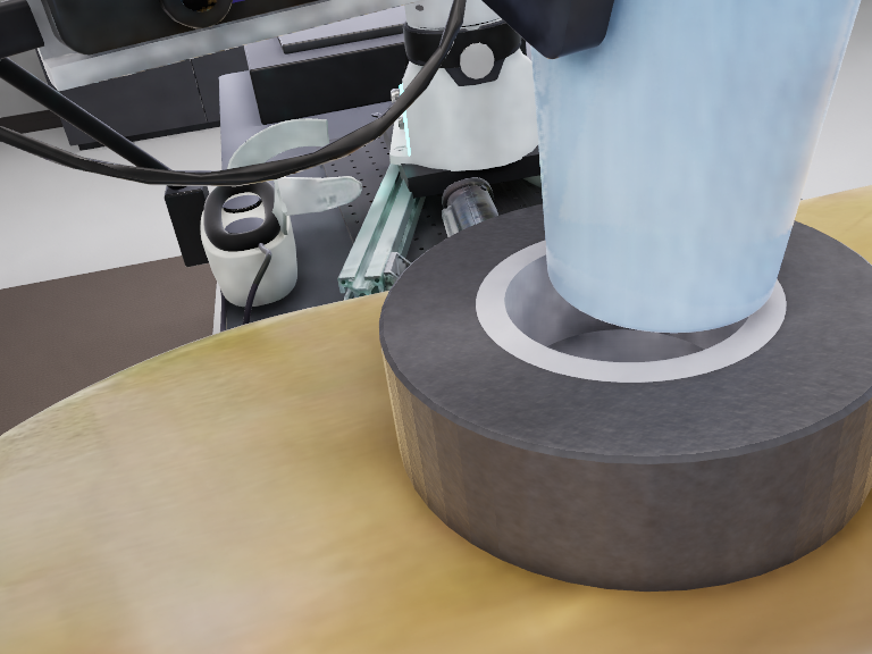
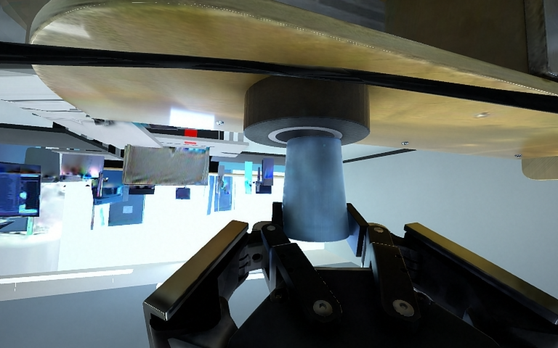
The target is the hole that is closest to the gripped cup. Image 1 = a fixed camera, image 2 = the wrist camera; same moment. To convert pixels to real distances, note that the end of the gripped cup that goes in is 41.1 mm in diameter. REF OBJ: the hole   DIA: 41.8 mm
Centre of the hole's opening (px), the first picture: (624, 293)
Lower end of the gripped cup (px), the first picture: (657, 273)
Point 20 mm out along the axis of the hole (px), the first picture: (625, 185)
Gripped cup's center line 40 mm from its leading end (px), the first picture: (681, 39)
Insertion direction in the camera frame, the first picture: [0.11, 0.84, 0.53]
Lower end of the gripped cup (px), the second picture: (313, 140)
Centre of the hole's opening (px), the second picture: (304, 137)
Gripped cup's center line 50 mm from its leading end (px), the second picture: (313, 210)
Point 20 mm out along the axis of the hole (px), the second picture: (304, 165)
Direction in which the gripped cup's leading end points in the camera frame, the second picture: [0.00, -1.00, 0.01]
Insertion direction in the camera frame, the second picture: [0.02, -1.00, 0.08]
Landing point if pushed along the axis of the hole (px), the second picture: (313, 138)
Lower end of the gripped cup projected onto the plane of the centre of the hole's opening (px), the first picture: (656, 283)
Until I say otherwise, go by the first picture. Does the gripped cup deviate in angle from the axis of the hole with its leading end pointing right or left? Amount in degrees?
Left, 3°
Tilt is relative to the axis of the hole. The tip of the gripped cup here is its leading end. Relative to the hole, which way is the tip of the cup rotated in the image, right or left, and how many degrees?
Left, 3 degrees
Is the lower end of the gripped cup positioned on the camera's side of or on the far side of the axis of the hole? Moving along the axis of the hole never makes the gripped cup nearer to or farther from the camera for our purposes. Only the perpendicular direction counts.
Far side
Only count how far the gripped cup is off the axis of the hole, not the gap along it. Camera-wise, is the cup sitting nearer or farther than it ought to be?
farther
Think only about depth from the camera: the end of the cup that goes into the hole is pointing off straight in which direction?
Away from the camera
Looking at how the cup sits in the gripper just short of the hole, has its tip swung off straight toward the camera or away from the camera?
Its tip has swung 2° away from the camera.
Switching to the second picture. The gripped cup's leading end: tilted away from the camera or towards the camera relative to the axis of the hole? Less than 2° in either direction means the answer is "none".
Towards
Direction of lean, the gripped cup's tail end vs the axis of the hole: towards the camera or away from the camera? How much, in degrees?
Away, 4°
